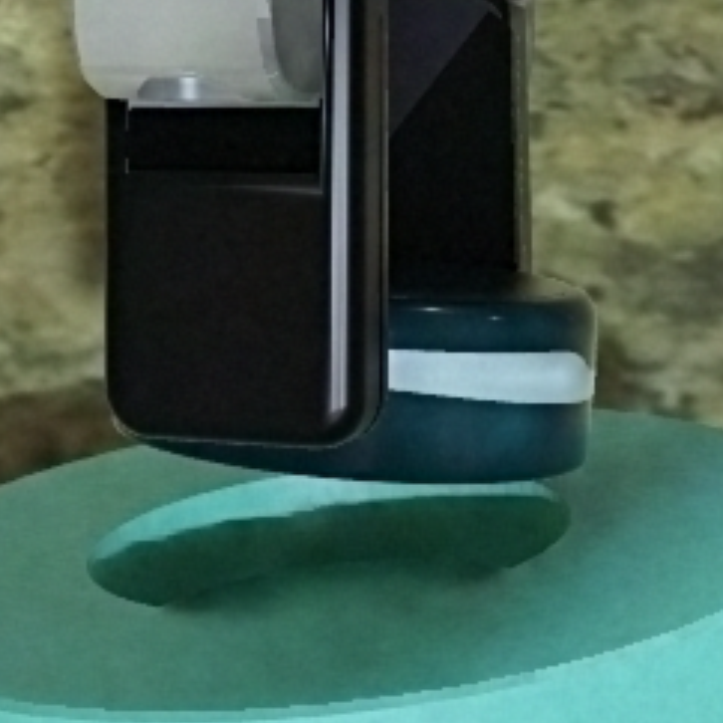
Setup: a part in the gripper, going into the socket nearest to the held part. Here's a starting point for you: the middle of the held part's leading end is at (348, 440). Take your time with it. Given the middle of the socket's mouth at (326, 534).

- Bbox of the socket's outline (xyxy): [86, 466, 570, 614]
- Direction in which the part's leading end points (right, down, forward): [-0.06, 1.00, 0.03]
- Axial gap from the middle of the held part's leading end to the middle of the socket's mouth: 8.3 mm
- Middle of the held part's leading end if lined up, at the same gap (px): (315, 441)
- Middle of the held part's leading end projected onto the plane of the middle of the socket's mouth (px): (359, 534)

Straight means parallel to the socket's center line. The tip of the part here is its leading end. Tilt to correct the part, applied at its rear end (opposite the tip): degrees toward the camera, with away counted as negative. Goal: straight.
5°

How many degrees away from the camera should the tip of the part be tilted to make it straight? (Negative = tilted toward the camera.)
5°

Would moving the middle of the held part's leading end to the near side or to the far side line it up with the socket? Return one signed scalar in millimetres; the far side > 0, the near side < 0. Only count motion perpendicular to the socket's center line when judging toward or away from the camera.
0.9

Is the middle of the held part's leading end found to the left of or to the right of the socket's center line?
Right

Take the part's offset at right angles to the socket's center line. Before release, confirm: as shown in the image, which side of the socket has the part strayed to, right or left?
Right

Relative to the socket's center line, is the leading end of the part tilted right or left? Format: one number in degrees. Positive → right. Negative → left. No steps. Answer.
-11
